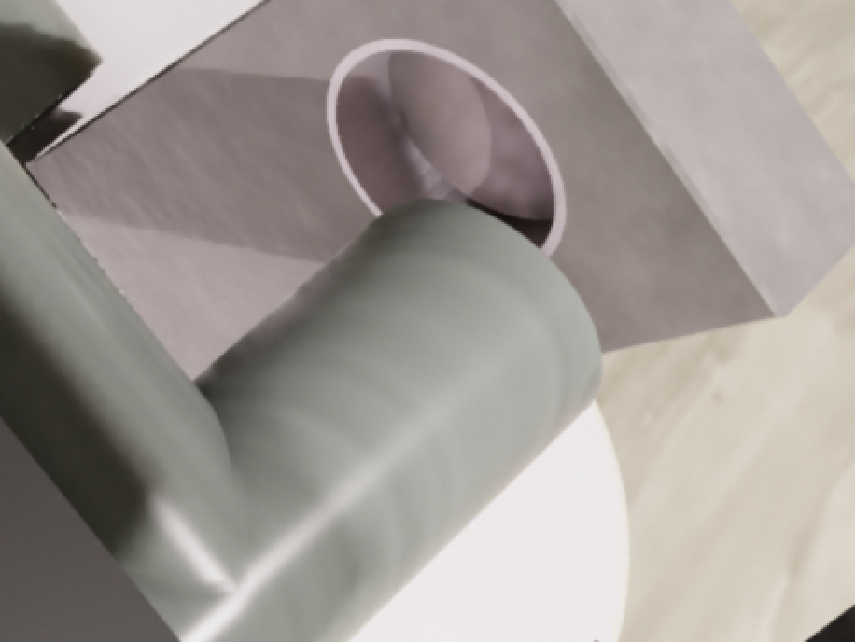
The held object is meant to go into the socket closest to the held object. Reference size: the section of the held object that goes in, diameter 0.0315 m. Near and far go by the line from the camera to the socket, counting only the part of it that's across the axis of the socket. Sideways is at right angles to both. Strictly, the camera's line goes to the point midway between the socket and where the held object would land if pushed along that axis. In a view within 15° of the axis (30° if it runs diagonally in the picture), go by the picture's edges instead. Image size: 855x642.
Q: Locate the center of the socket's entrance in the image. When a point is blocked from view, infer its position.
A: (440, 162)
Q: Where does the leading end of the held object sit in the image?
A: (481, 311)
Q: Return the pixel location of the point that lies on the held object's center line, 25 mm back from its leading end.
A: (335, 447)
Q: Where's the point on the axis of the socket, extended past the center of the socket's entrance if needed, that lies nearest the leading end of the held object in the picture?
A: (340, 253)
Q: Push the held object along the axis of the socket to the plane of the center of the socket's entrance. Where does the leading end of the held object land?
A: (584, 212)
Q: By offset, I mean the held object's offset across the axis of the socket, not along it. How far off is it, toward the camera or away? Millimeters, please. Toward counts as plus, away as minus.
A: +12.0 mm
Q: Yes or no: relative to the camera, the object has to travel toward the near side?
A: No
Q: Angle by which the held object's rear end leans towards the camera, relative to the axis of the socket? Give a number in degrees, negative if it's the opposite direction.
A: -0.3
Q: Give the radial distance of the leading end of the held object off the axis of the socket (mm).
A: 20.1
